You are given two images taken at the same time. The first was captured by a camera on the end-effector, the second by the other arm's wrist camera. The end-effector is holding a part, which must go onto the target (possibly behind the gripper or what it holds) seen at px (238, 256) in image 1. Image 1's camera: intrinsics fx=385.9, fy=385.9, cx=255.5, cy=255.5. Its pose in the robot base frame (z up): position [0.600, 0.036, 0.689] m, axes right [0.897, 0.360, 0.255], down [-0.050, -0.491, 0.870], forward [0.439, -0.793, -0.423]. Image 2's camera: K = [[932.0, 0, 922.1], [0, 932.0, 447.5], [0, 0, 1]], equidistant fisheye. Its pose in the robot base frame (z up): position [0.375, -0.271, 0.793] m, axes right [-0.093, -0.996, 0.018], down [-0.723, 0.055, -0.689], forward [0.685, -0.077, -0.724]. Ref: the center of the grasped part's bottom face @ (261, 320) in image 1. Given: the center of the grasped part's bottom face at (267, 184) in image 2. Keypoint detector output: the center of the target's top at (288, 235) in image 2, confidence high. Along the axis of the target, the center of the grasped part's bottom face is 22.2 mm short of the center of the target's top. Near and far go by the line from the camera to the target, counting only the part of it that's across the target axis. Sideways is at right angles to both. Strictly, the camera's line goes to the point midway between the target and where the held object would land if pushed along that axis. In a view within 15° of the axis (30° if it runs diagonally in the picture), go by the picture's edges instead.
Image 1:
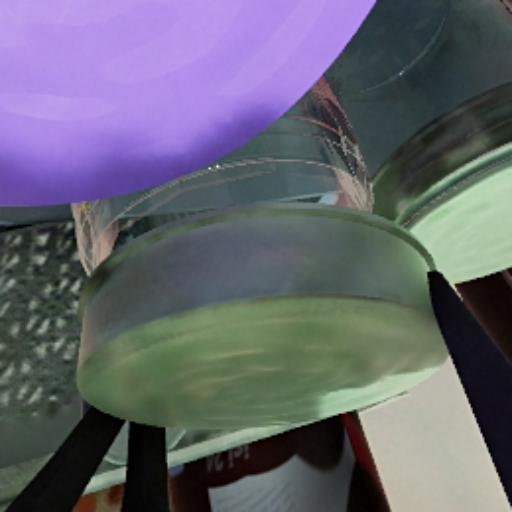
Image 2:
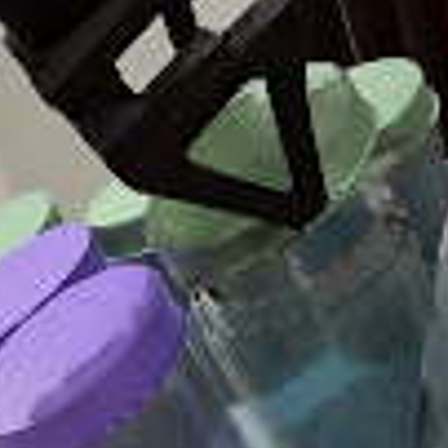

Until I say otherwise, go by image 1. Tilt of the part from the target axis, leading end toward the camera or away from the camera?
away
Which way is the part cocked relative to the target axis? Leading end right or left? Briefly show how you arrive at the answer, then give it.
Leading end at (261, 320)
10 mm back along its center line: (265, 353)
If it were straight, that would be at (270, 354)
The difference has a component of 5.1 px left
At about 3.62 px/mm, that's 5.1 / 3.62 = 1.4 mm
Its tail end leans asin(1.4 / 10) = 8° that way, so its leading end points right
Answer: right
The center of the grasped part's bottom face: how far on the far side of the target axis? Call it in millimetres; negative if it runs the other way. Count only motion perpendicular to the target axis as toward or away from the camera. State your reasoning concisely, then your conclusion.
Image 1: leading end at (261, 320), target at (238, 256)
Image 2: leading end at (267, 184), target at (288, 235)
Let g be the gap along the axis, d the offset away from image 1's camera, and s the offset to the right in image 1
s ≈ 1.6 mm
In image 1 it looks 19.8 mm out along the axis: 0.9 g + 0.43 d = 19.8
In image 2 it looks -0.2 mm across the axis (right is positive): 0.98 d + 0.19 s = -0.2
Solving: g = 22.2 mm, d = -0.5 mm
Answer: -0.5
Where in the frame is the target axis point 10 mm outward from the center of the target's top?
(246, 284)
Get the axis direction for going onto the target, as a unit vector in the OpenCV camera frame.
[-0.25, -0.87, 0.42]
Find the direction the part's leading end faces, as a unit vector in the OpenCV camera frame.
[-0.10, -0.80, 0.59]
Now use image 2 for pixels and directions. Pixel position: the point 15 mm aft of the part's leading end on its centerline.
(247, 155)
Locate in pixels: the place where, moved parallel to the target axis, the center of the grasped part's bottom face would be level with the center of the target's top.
(287, 234)
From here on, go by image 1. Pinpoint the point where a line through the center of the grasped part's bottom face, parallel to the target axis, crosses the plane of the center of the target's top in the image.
(242, 254)
